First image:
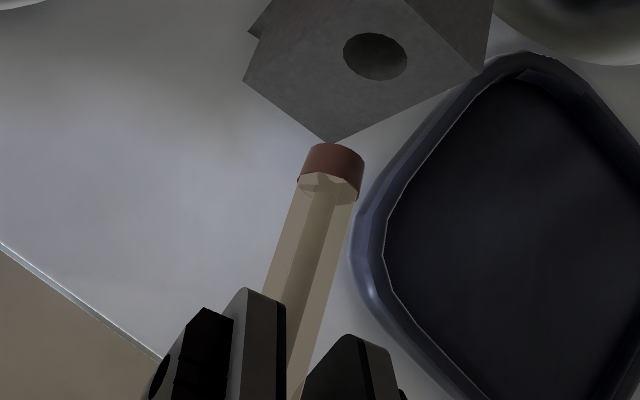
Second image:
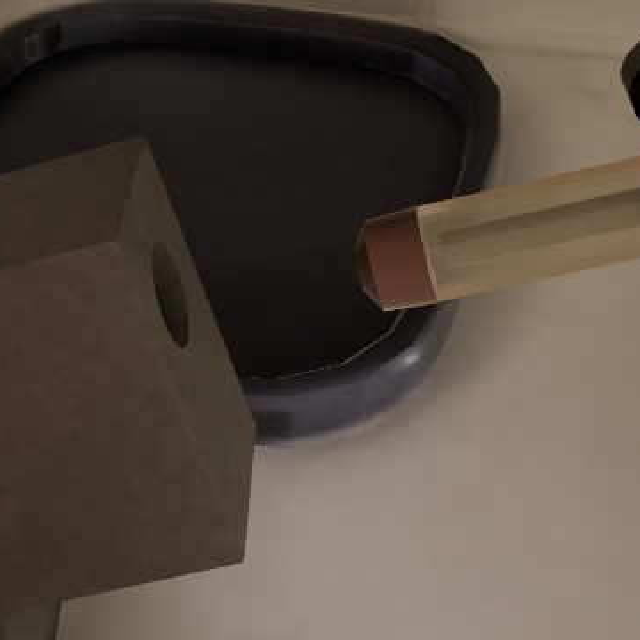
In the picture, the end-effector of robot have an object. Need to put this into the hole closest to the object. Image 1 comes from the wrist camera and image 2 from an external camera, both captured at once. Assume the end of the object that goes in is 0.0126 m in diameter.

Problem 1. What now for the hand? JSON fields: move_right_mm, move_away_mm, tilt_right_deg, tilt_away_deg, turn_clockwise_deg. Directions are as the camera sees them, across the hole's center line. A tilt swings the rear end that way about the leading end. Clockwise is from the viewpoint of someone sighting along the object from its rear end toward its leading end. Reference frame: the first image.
{"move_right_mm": 1.8, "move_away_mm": -2.7, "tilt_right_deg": 1, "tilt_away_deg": -2, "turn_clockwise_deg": 0}
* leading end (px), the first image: (338, 152)
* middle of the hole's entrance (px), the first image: (374, 57)
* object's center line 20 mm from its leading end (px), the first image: (312, 238)
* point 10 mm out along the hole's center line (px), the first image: (365, 91)
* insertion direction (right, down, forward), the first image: [0.25, -0.84, 0.49]
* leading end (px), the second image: (359, 269)
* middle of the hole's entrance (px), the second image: (170, 294)
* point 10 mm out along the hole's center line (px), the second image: (242, 276)
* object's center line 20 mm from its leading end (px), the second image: (512, 235)
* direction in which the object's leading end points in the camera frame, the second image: [-0.96, 0.22, 0.17]
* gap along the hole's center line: 25.0 mm
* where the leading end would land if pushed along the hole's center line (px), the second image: (178, 314)
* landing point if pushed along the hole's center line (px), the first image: (364, 63)

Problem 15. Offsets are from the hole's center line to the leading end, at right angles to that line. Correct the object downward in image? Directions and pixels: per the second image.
No

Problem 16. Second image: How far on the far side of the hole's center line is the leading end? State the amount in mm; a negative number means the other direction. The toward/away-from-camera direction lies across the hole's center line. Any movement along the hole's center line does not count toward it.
1.5

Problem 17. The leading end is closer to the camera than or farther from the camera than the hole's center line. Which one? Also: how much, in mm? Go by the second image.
1.5 mm farther
